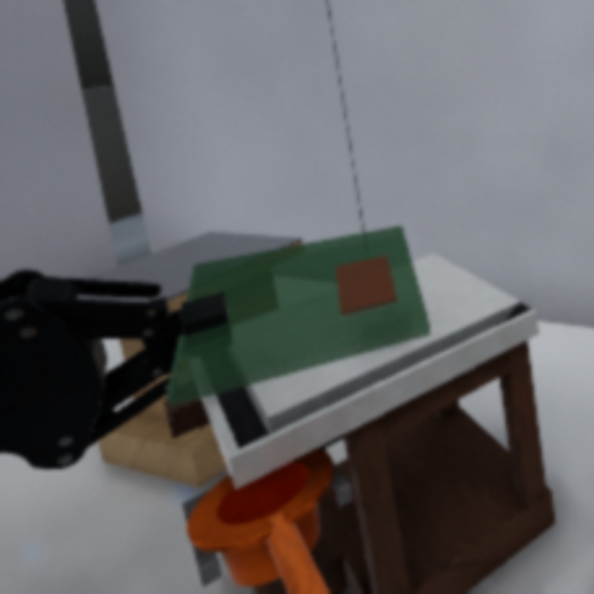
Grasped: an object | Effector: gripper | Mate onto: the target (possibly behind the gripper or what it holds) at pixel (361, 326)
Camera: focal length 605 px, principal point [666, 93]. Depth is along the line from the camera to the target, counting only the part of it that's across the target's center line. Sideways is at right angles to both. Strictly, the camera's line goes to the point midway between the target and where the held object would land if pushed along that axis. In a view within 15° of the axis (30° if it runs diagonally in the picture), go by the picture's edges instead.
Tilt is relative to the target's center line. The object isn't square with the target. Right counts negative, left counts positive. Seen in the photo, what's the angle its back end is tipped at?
-2°
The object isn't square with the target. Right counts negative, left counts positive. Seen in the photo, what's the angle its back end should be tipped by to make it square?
2°
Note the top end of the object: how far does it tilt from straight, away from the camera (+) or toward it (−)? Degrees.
-16°
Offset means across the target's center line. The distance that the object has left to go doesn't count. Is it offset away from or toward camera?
Toward
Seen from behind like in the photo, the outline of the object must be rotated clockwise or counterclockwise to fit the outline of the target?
counterclockwise
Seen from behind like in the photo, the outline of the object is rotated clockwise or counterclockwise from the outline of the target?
clockwise
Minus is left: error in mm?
-22 mm
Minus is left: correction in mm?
22 mm
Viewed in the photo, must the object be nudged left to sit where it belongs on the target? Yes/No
No
